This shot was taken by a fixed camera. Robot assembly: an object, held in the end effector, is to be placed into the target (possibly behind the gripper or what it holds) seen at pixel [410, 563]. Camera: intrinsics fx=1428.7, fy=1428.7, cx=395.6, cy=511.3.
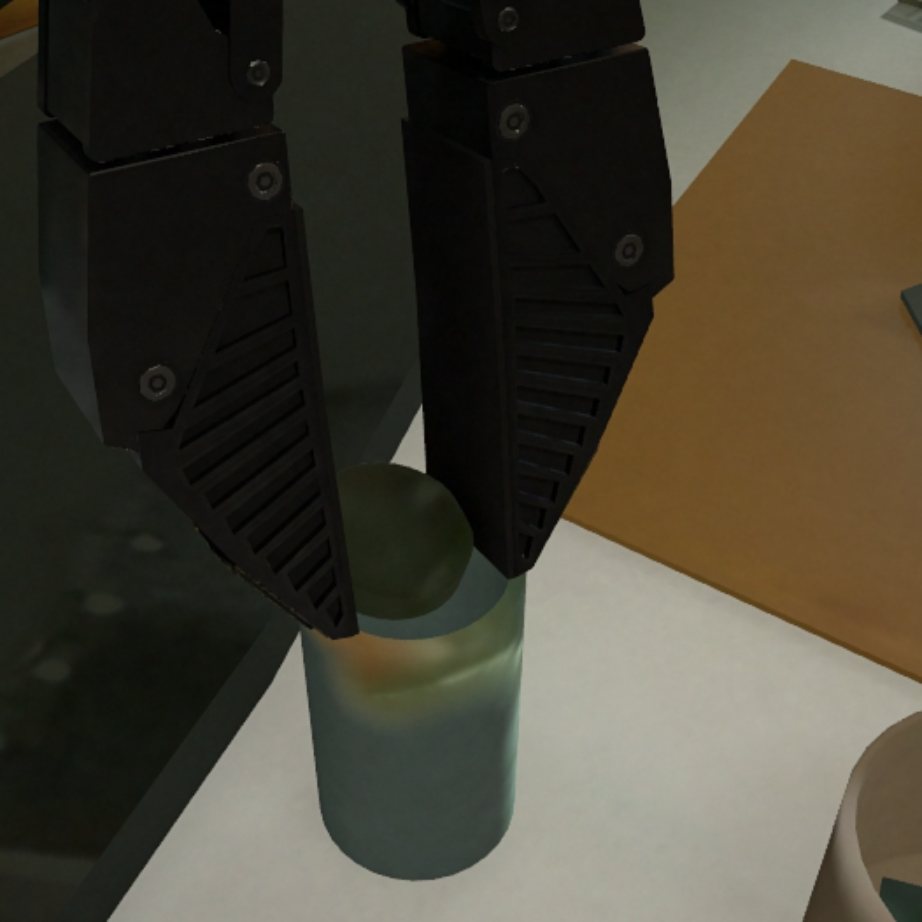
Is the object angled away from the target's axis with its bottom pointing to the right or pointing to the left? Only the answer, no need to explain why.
Left
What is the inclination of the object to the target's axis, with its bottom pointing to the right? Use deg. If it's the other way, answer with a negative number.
-14
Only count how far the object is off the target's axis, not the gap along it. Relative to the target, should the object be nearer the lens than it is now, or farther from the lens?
Farther
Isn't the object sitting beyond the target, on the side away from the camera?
No
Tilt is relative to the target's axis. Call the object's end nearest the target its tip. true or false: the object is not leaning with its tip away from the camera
false
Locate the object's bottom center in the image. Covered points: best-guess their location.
(383, 551)
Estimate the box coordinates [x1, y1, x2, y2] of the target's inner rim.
[308, 493, 511, 639]
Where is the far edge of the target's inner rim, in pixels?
(406, 493)
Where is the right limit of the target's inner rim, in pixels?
(511, 559)
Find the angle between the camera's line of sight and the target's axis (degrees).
44°
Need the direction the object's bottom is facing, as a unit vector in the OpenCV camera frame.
[-0.22, 0.60, 0.77]
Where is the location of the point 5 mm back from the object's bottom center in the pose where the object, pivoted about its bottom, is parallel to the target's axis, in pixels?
(382, 529)
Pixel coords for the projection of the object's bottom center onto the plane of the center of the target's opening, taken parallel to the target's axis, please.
(384, 582)
